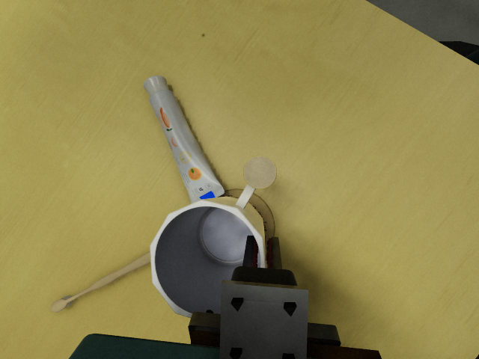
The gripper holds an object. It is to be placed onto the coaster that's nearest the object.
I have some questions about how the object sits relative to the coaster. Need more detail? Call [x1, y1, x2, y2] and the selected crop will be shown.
[160, 140, 300, 280]
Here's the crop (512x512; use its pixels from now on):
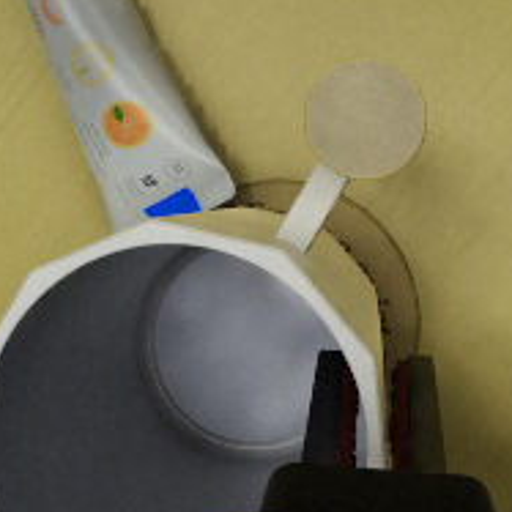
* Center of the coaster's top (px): [277, 320]
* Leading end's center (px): [253, 337]
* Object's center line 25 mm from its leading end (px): [240, 354]
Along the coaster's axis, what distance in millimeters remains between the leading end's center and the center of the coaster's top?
Can't tell exactly from nearly end-on: roughly 5 to 34 mm. A look from the side would help.
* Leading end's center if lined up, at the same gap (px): [267, 334]
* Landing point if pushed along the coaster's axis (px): [265, 323]
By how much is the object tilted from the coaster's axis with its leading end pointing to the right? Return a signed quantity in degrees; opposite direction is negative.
-1
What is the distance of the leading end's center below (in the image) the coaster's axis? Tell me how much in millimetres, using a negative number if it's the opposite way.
1.3
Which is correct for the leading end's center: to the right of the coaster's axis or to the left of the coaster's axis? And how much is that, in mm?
4.4 mm left
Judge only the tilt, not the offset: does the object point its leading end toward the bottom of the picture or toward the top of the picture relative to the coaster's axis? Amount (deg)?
1° down
